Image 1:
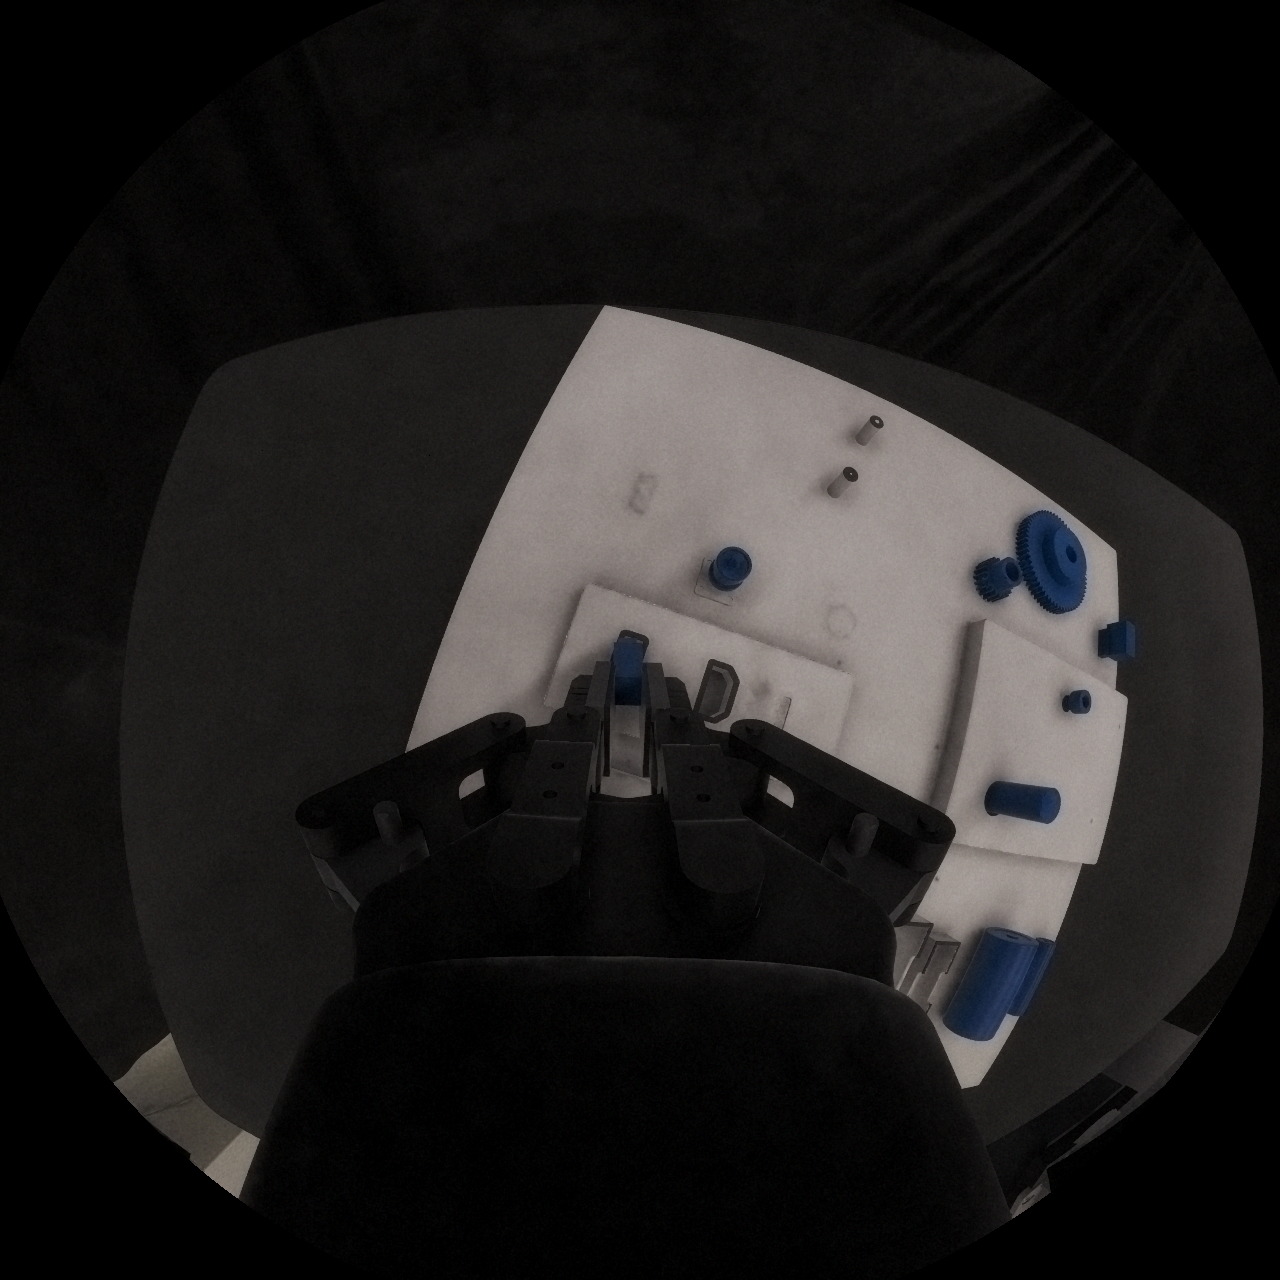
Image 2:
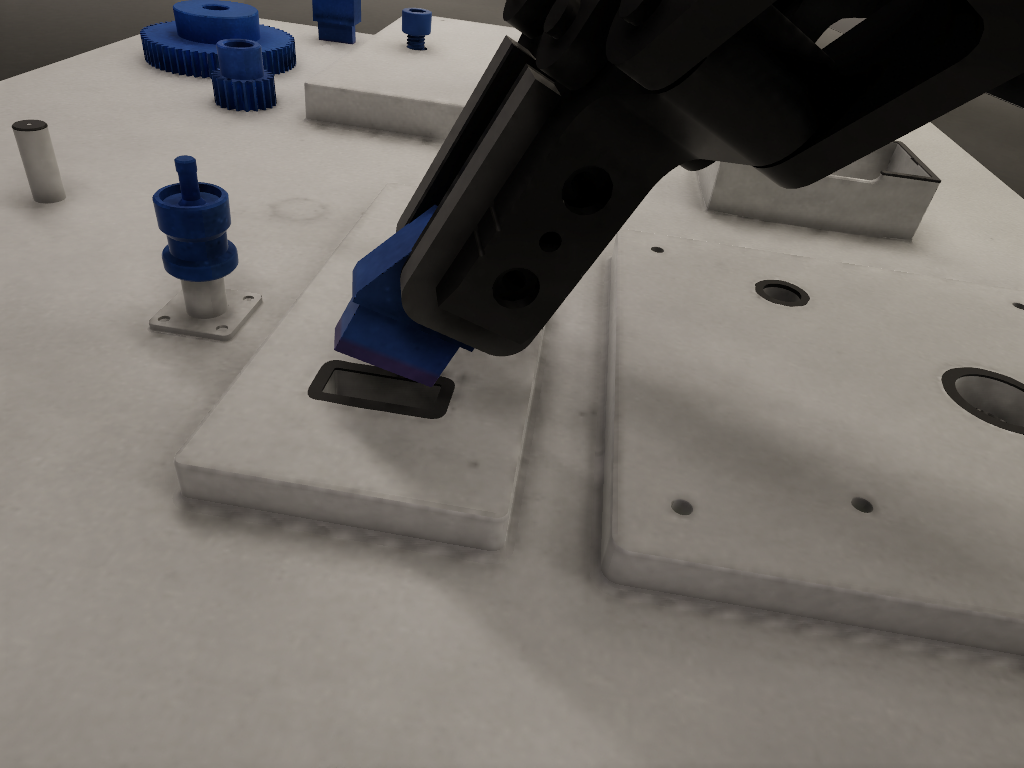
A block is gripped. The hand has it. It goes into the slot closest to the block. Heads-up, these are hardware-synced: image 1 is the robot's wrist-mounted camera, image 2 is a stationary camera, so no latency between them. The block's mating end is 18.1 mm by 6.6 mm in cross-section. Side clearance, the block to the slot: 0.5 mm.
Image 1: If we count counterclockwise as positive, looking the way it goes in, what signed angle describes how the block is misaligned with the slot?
18.3°

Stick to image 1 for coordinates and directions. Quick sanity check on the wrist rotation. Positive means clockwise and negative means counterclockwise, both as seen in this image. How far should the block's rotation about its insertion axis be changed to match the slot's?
18.3°

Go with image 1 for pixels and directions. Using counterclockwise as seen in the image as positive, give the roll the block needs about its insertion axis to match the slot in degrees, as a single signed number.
-18.3

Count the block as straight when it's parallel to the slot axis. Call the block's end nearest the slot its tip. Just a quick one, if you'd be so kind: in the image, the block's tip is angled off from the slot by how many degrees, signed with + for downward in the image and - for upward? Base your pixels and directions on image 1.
-27.3°
